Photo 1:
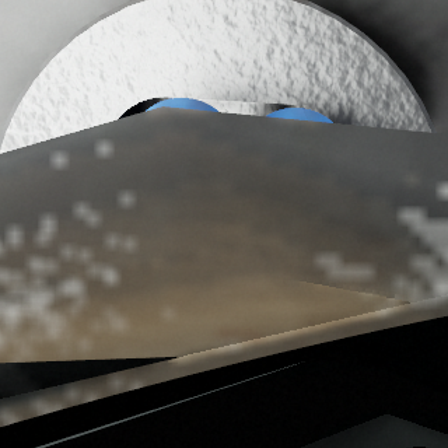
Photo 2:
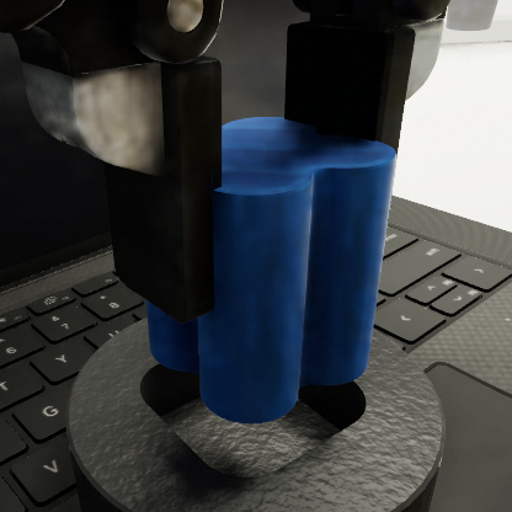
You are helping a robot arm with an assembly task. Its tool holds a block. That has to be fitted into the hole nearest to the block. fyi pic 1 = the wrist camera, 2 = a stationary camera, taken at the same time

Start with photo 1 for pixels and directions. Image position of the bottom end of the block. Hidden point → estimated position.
(233, 213)
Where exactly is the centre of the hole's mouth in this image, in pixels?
(219, 218)
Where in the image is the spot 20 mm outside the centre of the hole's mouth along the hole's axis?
(220, 245)
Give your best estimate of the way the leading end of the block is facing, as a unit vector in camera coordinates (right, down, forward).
[-0.01, -0.21, 0.98]
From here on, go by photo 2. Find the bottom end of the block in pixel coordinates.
(255, 352)
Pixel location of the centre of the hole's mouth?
(249, 391)
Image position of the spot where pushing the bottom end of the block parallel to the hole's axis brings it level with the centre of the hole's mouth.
(254, 403)
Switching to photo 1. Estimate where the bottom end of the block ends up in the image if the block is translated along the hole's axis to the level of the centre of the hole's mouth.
(232, 198)
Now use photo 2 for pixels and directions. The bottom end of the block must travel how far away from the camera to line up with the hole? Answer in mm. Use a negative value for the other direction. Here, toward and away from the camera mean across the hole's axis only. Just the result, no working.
4.1
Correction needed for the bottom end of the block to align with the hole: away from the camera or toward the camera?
away
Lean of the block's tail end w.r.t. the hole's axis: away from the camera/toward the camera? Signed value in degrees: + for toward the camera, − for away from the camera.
-1
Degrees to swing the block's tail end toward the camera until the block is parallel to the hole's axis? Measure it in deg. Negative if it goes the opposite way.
1
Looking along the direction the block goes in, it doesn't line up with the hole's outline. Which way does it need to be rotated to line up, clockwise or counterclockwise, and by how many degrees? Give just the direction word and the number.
counterclockwise 2
